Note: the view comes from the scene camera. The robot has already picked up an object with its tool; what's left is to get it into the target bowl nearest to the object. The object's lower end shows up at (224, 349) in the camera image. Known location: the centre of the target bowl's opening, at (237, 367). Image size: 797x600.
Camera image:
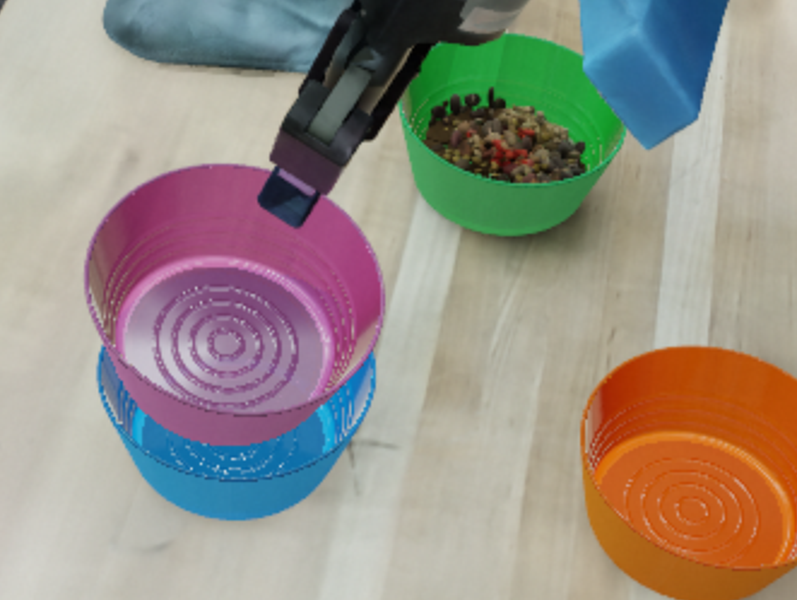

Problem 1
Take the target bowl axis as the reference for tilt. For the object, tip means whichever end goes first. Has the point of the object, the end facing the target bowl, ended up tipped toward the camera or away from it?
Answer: Away from it
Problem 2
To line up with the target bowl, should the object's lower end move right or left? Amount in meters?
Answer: right, 0.0056 m
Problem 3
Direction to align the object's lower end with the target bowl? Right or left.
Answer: right
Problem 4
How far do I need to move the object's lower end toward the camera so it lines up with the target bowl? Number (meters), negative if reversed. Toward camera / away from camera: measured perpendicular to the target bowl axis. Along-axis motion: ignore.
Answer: -0.0004
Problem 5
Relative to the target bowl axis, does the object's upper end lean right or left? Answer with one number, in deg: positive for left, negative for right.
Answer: -6
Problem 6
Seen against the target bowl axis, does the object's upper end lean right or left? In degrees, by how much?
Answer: right, 6 degrees
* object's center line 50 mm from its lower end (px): (238, 282)
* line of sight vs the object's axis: 33 degrees
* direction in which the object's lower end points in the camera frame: [-0.20, 0.48, 0.86]
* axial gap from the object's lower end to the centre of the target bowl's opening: 0.0123 m
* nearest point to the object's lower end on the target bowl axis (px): (237, 349)
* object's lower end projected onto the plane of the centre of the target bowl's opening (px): (224, 368)
